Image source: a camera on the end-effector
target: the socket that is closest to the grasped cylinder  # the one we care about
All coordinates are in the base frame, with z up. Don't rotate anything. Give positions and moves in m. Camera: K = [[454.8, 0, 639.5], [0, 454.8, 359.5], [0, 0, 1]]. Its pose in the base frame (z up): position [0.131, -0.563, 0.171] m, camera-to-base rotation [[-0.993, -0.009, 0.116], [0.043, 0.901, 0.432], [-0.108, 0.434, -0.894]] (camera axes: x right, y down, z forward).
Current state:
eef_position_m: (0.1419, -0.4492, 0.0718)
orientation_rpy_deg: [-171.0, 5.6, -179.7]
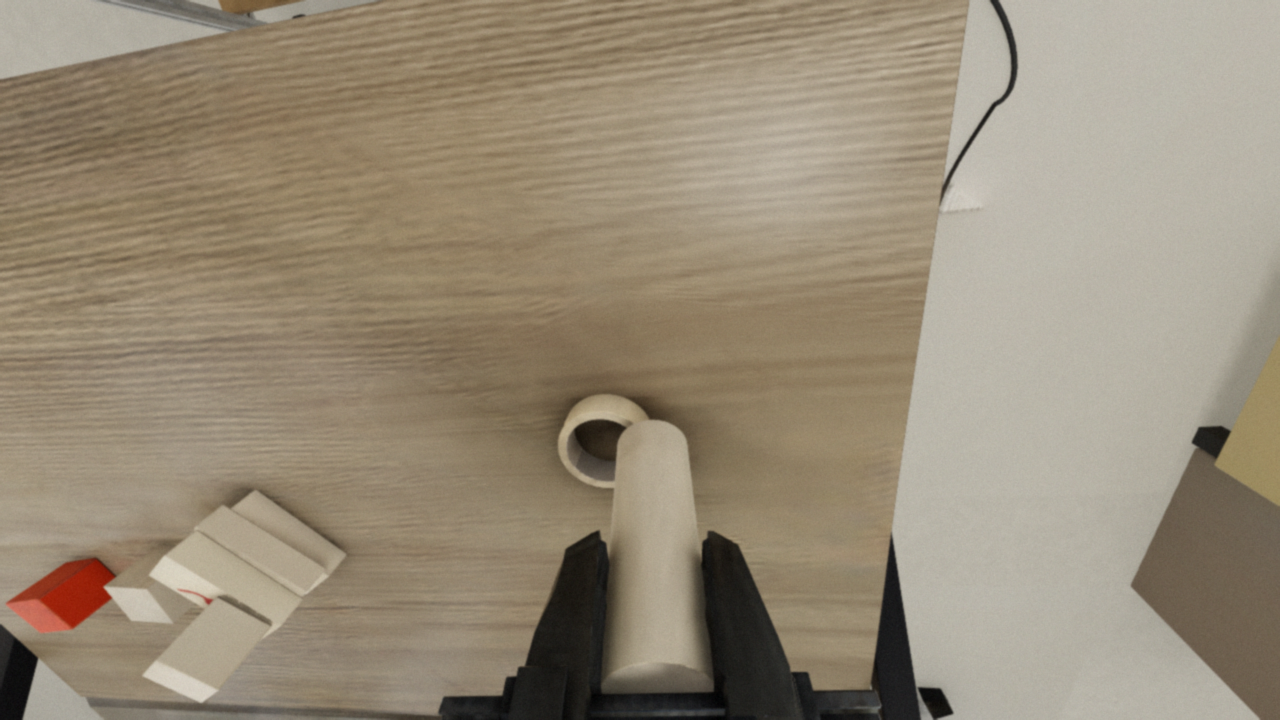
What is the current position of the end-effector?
(0.1419, -0.4492, 0.0718)

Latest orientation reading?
[-171.0, 5.6, -179.7]

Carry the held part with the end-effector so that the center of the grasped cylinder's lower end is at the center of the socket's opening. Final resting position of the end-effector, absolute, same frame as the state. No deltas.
(0.1633, -0.4442, 0.0693)
